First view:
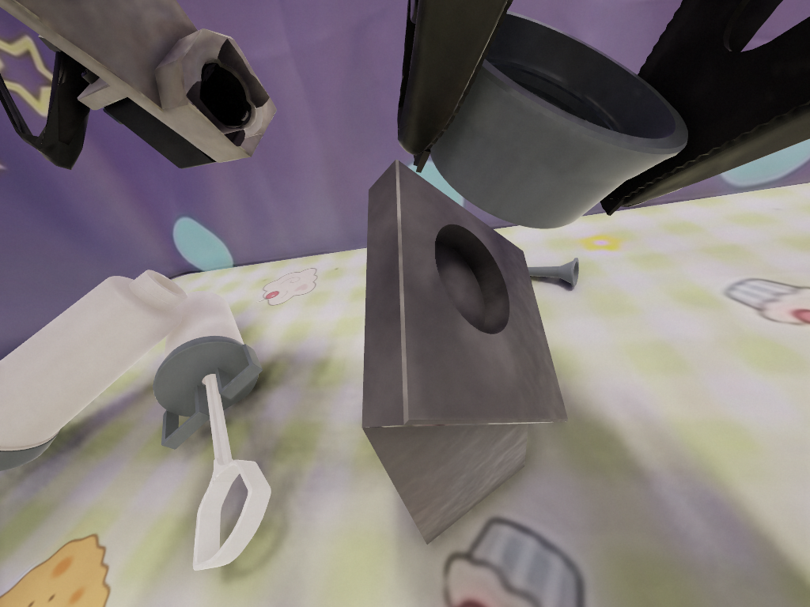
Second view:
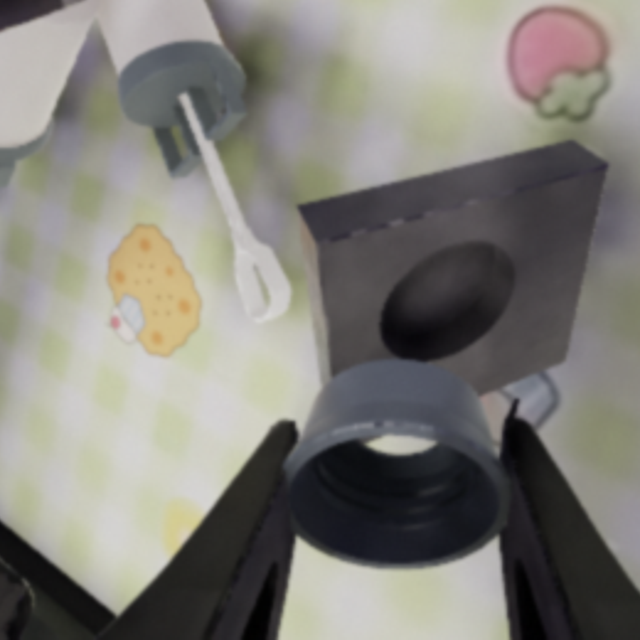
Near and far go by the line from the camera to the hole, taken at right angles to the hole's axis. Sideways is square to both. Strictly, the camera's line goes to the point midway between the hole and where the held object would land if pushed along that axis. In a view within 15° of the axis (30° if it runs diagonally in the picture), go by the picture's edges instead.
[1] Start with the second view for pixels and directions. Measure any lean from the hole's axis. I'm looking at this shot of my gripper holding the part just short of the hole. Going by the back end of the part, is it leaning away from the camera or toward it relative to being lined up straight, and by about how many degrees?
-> Toward the camera, 14°
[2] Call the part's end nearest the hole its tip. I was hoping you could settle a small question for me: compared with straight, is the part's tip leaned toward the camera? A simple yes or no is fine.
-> No
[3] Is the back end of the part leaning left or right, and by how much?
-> Left, 23°
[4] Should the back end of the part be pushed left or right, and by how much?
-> Right, 23°
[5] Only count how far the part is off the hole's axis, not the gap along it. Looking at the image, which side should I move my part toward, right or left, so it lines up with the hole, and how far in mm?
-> Right, 20.5 mm
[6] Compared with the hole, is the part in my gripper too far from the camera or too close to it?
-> It's too close to the camera.
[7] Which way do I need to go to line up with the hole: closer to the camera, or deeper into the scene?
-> Deeper into the scene.
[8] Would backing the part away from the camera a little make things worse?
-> No
